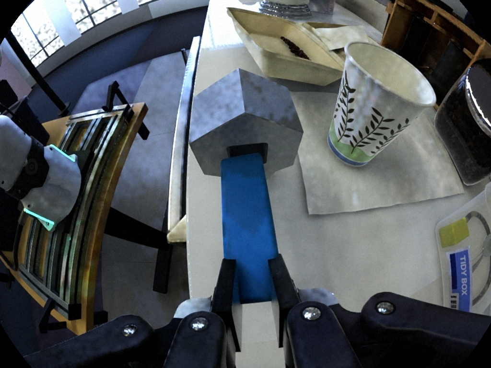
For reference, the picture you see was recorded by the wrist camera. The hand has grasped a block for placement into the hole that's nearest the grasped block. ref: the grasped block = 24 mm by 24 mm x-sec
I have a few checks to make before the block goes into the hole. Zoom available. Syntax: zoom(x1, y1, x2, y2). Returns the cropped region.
zoom(90, 60, 350, 320)
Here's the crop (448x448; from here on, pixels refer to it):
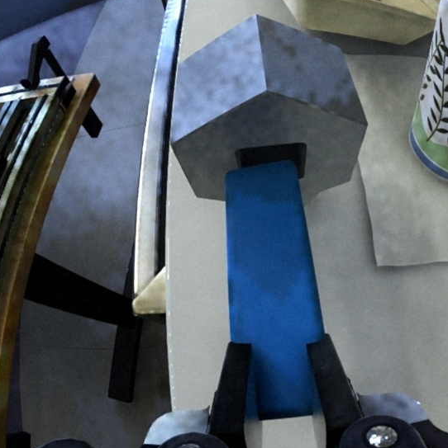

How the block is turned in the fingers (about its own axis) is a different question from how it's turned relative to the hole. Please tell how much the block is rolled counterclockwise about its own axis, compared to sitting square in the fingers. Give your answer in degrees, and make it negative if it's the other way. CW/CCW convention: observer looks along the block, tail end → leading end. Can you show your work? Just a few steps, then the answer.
Across its leading end, its midline runs from [232, 189] to [296, 178]
Square in the fingers, that would run from [231, 187] to [296, 180]
So it's rolled about 5° counterclockwise
=> 5

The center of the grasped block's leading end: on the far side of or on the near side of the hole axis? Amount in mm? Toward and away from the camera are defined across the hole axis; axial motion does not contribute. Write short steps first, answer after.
Leading end at [264, 184], hole at [272, 165]
Gap along the axis ≈ 8.1 mm
Pushed straight in, it lands at [262, 165]
Its miss has a component of 0.7 px to the near side
Scale that way ≈ 1.45 px/mm
Offset = 0.7 / 1.45 = 0.5 mm
=> Near side, 0.5 mm

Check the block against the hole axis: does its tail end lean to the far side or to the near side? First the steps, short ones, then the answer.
If it were straight, the block would be seen about 60° from end-on
It's seen about 51° from end-on
Its tail end leans 60 - 51 = 9° to the near side, so its leading end points to the far side
=> Near side

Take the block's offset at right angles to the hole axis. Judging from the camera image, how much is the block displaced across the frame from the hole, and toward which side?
3.6 mm toward the left

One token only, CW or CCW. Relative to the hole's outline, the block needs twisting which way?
CW

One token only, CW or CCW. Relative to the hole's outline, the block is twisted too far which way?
CCW

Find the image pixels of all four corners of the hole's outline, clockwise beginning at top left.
[233, 149], [307, 141], [304, 178], [242, 185]

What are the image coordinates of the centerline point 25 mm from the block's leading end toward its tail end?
[270, 245]

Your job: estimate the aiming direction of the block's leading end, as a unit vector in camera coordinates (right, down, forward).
[-0.09, -0.82, 0.56]

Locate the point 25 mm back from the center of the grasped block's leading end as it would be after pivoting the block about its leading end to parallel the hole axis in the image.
[271, 250]

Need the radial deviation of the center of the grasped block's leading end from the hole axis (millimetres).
3.6 mm
